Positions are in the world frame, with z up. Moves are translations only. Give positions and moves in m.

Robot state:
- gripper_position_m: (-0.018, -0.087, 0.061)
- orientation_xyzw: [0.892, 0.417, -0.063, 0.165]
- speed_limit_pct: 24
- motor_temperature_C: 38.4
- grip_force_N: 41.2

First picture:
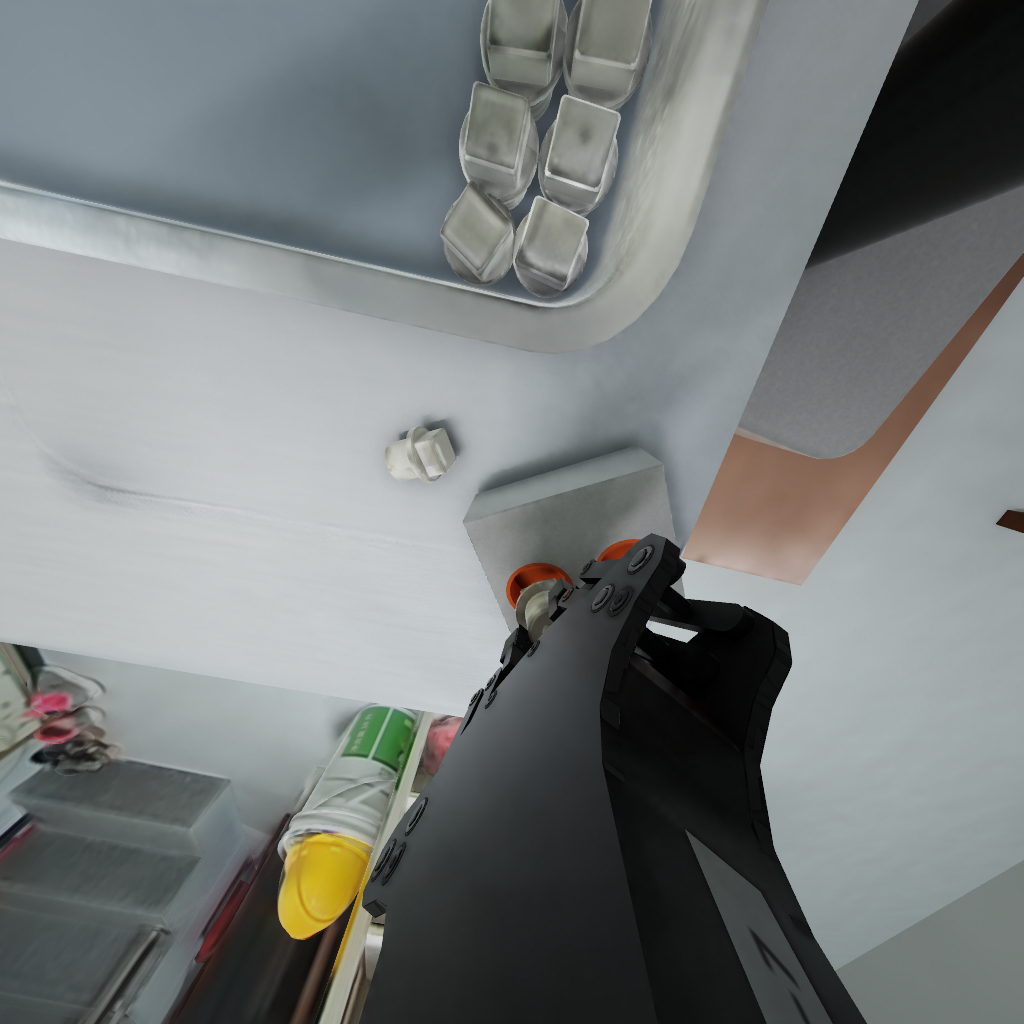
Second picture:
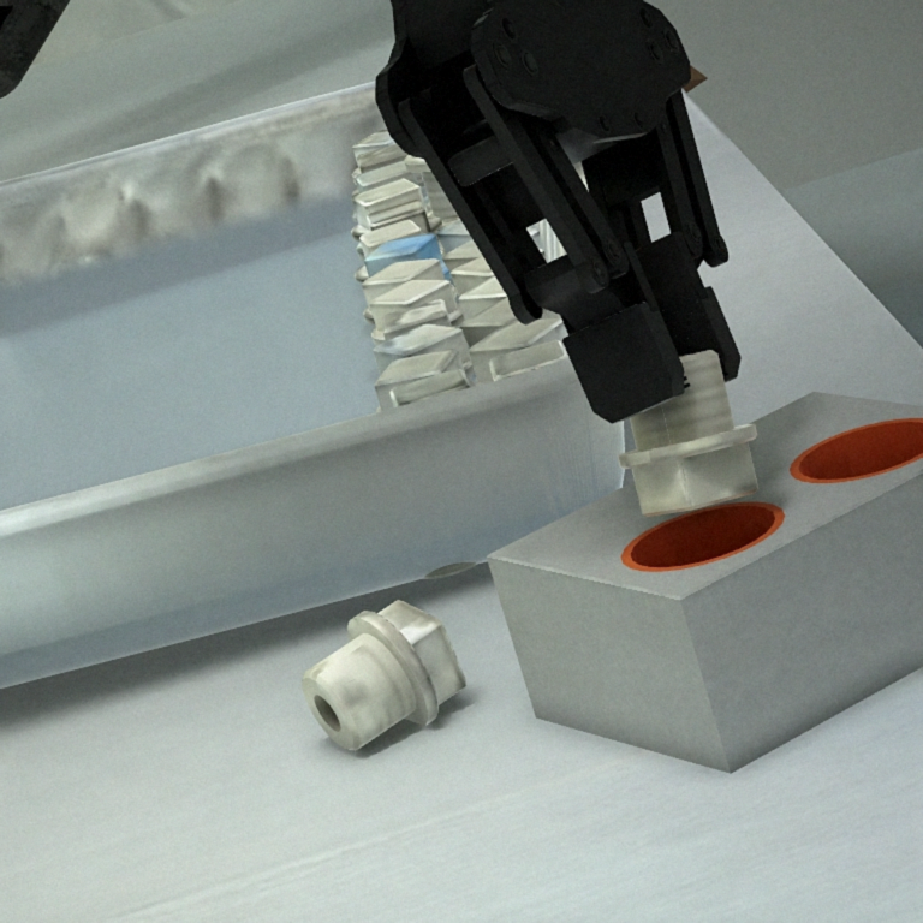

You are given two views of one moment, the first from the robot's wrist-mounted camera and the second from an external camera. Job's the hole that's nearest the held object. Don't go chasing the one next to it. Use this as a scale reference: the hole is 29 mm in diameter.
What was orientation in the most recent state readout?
[0.892, 0.417, -0.063, 0.165]
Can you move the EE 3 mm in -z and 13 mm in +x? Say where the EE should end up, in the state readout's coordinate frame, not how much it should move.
(-0.005, -0.087, 0.058)
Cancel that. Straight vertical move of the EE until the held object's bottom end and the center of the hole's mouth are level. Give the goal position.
(-0.018, -0.087, 0.055)
